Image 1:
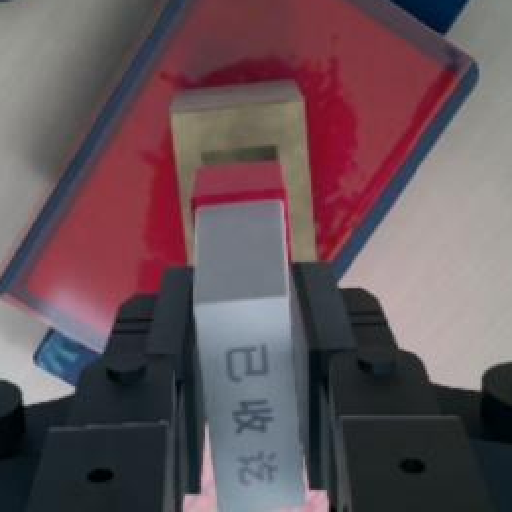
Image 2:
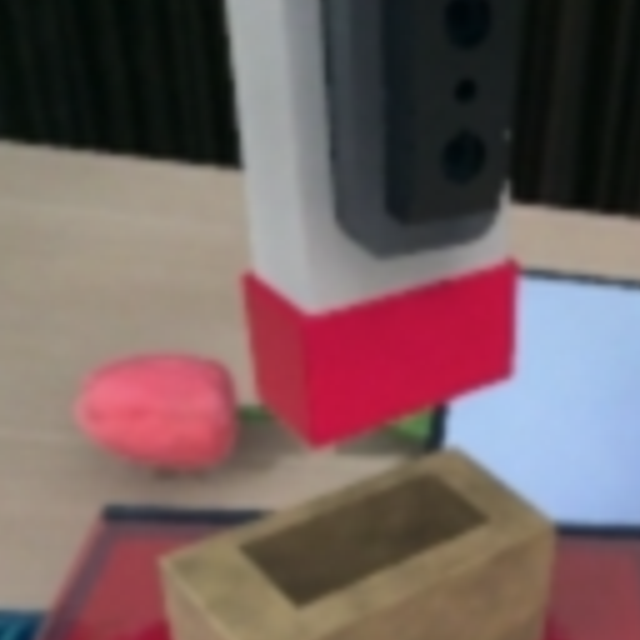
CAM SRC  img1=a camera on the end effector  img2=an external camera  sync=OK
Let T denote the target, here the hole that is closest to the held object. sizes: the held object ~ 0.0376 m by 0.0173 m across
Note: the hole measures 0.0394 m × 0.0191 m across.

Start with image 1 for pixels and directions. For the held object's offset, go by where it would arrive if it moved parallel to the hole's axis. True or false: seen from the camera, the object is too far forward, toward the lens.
True
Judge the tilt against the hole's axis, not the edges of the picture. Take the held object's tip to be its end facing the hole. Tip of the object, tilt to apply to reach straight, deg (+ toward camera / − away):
-2°
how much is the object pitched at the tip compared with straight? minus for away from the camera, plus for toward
+2°
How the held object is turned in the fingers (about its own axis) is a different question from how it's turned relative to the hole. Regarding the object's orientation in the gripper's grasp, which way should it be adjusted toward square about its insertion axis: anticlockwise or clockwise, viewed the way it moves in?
Clockwise
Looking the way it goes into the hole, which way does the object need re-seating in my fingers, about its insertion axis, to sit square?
Clockwise
